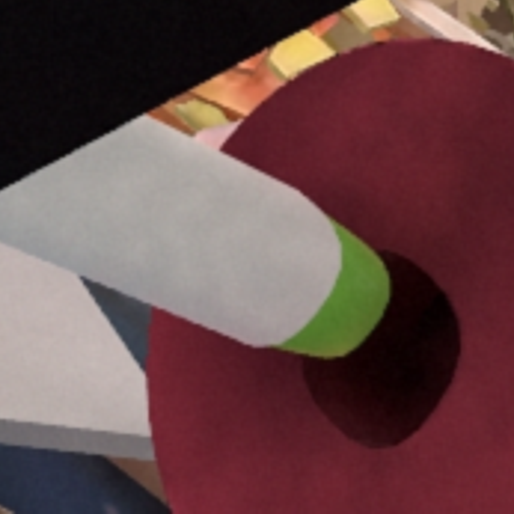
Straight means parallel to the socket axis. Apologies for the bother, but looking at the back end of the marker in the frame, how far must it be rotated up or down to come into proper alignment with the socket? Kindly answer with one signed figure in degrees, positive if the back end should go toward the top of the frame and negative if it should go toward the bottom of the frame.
-8°

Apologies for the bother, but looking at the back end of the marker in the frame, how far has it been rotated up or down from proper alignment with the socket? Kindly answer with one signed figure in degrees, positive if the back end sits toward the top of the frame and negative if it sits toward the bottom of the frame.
+8°

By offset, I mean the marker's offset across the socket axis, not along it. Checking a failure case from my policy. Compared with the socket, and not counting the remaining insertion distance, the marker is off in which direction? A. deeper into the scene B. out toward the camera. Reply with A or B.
A

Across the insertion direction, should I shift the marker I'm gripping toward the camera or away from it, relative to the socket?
I should shift it toward the camera.

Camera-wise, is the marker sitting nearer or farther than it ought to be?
farther

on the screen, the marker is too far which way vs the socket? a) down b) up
b

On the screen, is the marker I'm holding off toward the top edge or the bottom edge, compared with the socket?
top

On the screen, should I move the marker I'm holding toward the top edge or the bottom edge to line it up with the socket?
bottom

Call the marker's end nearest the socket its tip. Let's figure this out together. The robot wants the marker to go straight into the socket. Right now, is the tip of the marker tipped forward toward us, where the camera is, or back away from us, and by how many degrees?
Back away from us, 4 degrees.
